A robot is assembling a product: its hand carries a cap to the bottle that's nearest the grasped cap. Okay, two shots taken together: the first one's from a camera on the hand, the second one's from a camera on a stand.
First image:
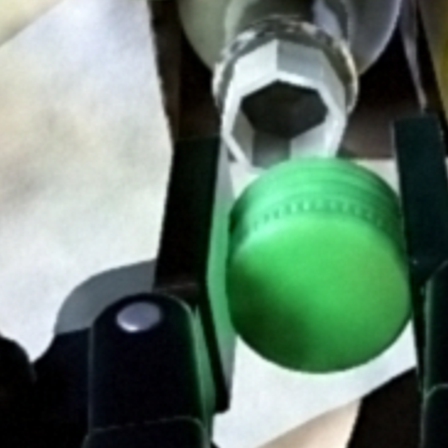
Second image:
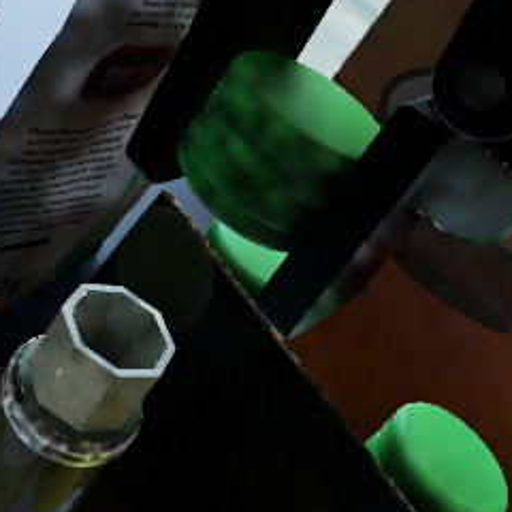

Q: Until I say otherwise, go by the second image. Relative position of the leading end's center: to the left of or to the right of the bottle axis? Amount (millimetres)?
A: 4.7 mm right
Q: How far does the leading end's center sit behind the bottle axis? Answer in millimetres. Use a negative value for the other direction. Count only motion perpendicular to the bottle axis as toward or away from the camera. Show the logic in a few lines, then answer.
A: The second image: leading end at (251, 195), bottle at (121, 328)
The first image: leading end at (318, 233), bottle at (283, 126)
Let g be the gap along the axis, d the offset away from the second image's camera, and s the offset to the right in the second image
s ≈ 4.7 mm
In the second image it looks 25.5 mm out along the axis: 0.77 g + 0.63 d - 0.01 s = 25.5
In the first image it looks 14.6 mm out along the axis: 0.43 g - 0.78 d - 0.46 s = 14.6
Solving: g = 35.0 mm, d = -2.2 mm
=> -2.2
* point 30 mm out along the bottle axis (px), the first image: (280, 216)
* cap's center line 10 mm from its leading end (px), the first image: (319, 271)
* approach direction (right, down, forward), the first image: [-0.01, -0.50, 0.87]
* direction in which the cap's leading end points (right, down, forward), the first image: [-0.01, -0.50, 0.87]
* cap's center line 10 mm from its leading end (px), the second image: (289, 143)
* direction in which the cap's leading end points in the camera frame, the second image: [-0.50, 0.74, 0.45]
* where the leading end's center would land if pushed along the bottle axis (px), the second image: (139, 353)
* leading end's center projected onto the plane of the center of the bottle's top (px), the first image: (316, 126)
